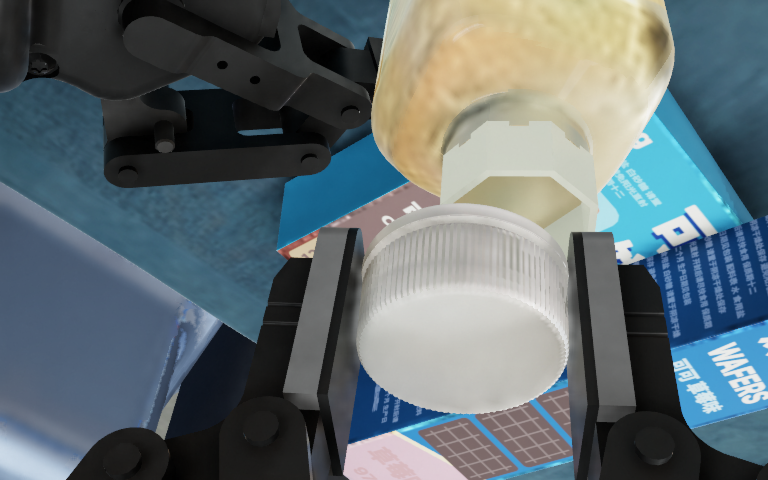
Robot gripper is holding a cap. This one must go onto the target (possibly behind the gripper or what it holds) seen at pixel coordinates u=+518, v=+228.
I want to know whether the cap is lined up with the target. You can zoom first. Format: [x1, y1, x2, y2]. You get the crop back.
[180, 60, 580, 460]
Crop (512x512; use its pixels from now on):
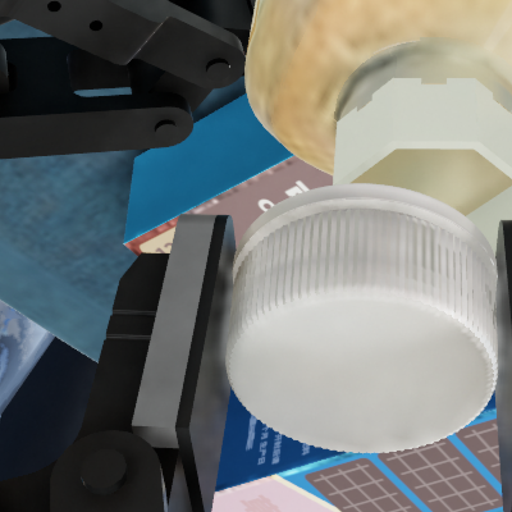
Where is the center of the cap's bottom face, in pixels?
(363, 277)
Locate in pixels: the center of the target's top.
(433, 215)
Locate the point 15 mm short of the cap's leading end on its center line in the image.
(360, 362)
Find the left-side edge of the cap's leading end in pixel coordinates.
(232, 276)
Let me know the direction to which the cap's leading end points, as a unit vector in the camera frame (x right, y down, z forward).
[0.09, -0.71, 0.69]
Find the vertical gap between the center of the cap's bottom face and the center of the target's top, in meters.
0.0142 m
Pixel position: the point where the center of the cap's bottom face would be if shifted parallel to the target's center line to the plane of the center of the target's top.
(365, 207)
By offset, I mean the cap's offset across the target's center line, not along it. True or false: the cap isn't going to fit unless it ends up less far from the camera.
False
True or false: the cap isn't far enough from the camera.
True
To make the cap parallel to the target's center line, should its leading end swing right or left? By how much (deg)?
0°
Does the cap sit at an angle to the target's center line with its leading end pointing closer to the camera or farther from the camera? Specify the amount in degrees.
closer, 1°
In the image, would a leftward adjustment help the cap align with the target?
No
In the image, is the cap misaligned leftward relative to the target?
Yes
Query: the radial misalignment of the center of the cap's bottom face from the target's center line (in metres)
0.0101 m
